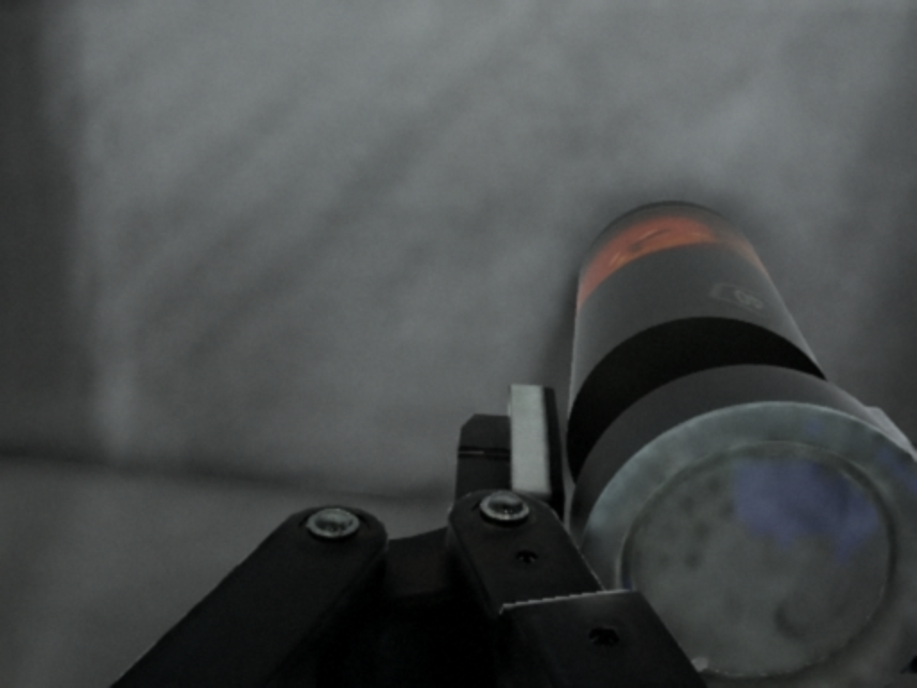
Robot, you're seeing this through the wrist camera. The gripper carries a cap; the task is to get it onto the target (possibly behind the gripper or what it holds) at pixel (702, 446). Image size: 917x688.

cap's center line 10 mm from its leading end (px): (757, 565)
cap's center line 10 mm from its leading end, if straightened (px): (748, 566)
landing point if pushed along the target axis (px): (714, 420)
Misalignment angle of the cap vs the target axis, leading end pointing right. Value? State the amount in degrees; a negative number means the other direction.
-5.7
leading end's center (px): (738, 523)
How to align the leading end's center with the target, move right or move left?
left
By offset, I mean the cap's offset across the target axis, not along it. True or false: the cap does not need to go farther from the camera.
False
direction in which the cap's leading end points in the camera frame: [0.03, -0.31, 0.95]
